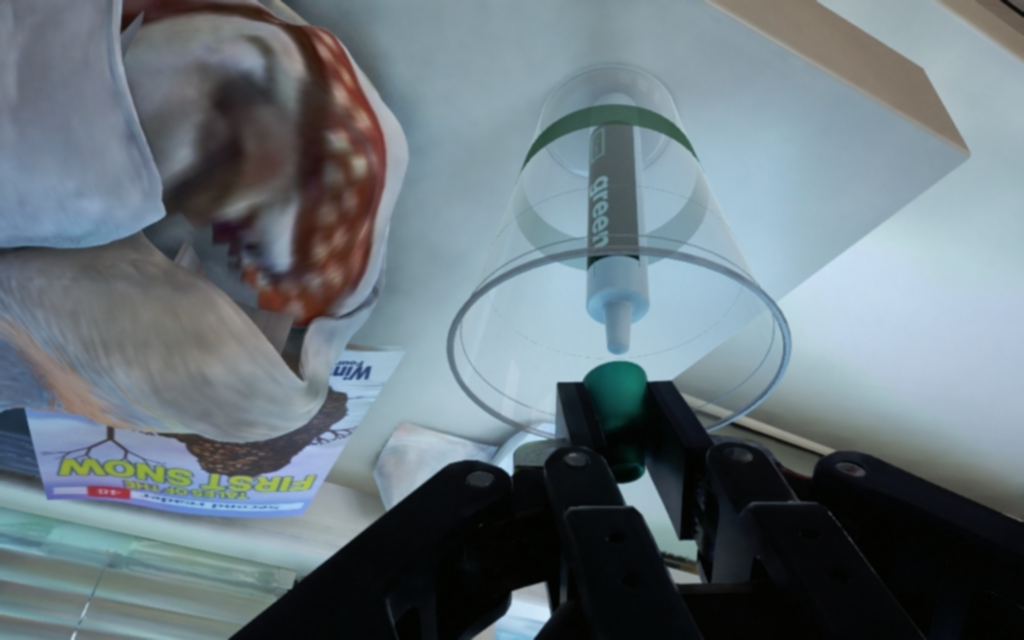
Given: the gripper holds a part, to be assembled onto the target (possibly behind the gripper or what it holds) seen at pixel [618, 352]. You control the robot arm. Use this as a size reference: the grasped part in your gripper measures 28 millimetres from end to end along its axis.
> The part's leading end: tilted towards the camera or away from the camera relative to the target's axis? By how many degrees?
away, 4°
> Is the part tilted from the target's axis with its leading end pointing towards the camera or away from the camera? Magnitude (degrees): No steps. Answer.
away, 4°
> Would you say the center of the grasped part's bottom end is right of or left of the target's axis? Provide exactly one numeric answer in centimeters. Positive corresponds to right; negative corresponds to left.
-0.16
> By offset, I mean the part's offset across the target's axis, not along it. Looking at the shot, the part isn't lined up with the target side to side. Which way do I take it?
Right
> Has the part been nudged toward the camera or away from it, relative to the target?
Away from it
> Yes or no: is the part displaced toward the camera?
No
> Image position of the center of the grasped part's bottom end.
(613, 380)
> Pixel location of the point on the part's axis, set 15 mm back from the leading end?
(618, 428)
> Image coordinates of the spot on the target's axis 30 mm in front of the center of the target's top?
(621, 453)
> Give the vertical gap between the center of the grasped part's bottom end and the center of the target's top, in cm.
0.83 cm
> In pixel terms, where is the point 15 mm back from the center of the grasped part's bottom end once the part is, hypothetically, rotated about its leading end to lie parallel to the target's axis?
(614, 431)
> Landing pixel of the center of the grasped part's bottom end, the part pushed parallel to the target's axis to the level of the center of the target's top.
(612, 354)
